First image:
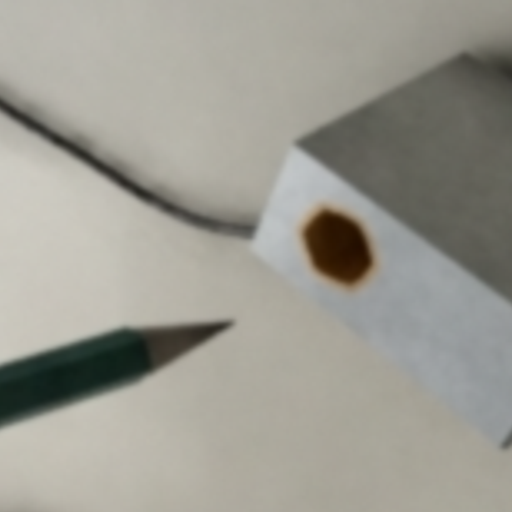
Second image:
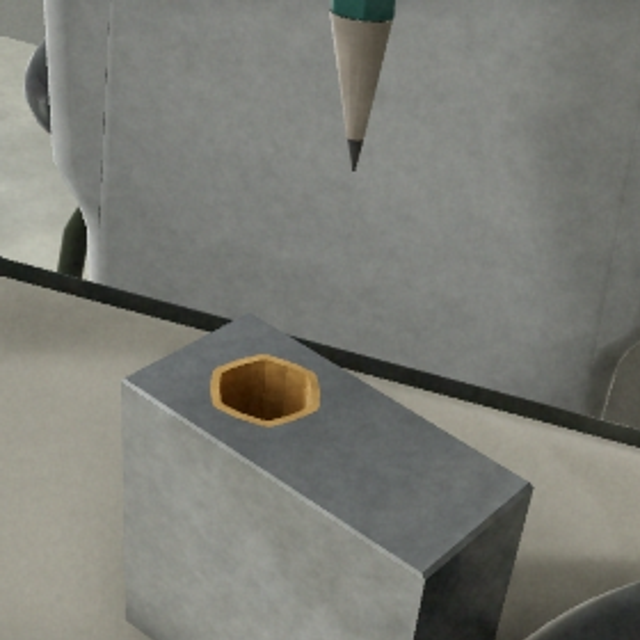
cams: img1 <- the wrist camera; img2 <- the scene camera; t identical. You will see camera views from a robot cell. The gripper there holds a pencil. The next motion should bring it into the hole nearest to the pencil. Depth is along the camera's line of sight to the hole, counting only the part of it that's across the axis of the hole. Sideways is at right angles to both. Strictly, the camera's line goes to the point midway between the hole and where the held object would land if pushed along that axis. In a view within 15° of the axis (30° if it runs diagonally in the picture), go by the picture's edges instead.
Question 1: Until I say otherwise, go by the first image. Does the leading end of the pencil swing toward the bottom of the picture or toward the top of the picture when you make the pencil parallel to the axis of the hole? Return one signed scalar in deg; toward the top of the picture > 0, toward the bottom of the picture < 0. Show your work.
Leading end at [235, 321]
30 mm back along its center line: [60, 377]
If it were straight, that would be at [77, 418]
The difference has a component of 44.3 px toward the top of the picture
At about 8.18 px/mm, that's 44.3 / 8.18 = 5.4 mm
Its rear end leans asin(5.4 / 30) = 10° that way, so its leading end points toward the bottom of the picture
Final answer: 10

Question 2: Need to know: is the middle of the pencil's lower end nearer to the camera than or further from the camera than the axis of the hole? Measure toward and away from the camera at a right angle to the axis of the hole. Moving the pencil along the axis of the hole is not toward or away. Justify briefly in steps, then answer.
The first image: leading end at [235, 321], hole at [337, 247]
The second image: leading end at [353, 171], hole at [265, 389]
Let g be the gap along the axis, d the offset away from the first image's camera, and s the offset downward in the first image
s ≈ 1.5 mm
In the first image it looks 16.4 mm out along the axis: 0.69 g + 0.72 d = 16.4
In the second image it looks 26.3 mm out along the axis: 0.78 g - 0.25 d - 0.57 s = 26.3
Solving: g = 32.2 mm, d = -8.1 mm
Final answer: nearer

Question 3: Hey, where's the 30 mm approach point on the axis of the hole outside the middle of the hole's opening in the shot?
[206, 326]

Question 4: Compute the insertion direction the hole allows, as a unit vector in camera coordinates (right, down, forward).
[0.77, -0.37, 0.51]

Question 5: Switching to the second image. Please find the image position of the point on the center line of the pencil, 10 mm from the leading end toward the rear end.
[358, 86]

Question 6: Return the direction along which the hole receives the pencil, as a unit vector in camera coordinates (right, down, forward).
[-0.21, 0.75, 0.62]

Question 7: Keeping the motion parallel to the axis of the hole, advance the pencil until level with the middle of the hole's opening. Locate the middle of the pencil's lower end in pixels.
[329, 384]

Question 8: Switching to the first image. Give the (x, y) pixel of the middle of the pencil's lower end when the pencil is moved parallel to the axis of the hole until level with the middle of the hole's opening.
[378, 234]
